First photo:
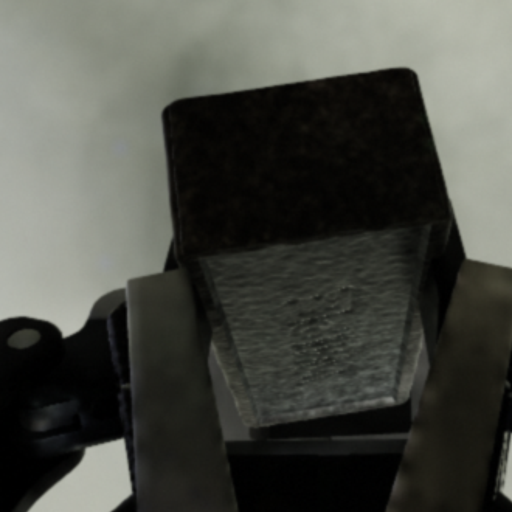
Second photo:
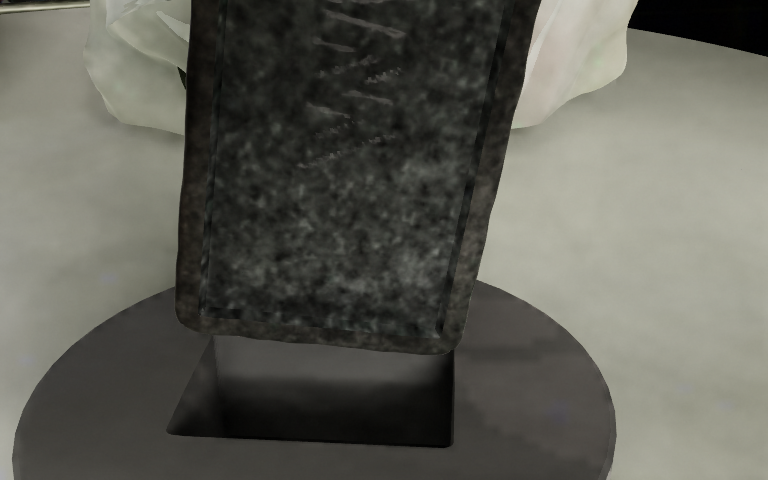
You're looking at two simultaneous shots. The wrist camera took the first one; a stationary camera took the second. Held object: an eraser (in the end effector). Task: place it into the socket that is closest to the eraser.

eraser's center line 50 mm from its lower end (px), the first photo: (314, 306)
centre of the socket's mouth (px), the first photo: (328, 382)
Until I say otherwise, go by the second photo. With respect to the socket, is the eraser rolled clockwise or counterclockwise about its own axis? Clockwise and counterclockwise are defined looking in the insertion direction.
counterclockwise
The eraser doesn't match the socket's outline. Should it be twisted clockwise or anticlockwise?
clockwise
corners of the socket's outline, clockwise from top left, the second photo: (213, 331), (454, 341), (454, 448), (162, 435)
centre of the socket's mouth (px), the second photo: (320, 384)
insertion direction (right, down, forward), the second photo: [0.00, 0.90, 0.43]
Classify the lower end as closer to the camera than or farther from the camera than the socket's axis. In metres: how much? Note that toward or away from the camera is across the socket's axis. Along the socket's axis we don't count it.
closer, 0.0001 m
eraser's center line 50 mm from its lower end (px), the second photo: (356, 32)
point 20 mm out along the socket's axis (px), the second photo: (316, 294)
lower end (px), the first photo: (319, 366)
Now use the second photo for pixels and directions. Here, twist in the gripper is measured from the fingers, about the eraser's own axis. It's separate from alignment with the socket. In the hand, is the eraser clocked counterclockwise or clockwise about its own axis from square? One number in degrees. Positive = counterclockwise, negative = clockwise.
8
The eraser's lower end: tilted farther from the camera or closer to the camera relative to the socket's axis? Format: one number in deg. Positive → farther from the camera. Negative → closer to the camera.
1
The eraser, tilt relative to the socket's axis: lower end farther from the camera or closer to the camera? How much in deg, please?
farther, 1°
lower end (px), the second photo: (319, 302)
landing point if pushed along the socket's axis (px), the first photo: (329, 382)
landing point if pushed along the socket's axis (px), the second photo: (323, 384)
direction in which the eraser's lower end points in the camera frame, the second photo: [-0.15, 0.89, 0.43]
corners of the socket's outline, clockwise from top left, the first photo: (250, 335), (406, 325), (413, 433), (248, 440)
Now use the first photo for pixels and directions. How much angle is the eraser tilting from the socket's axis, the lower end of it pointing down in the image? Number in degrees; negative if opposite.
1
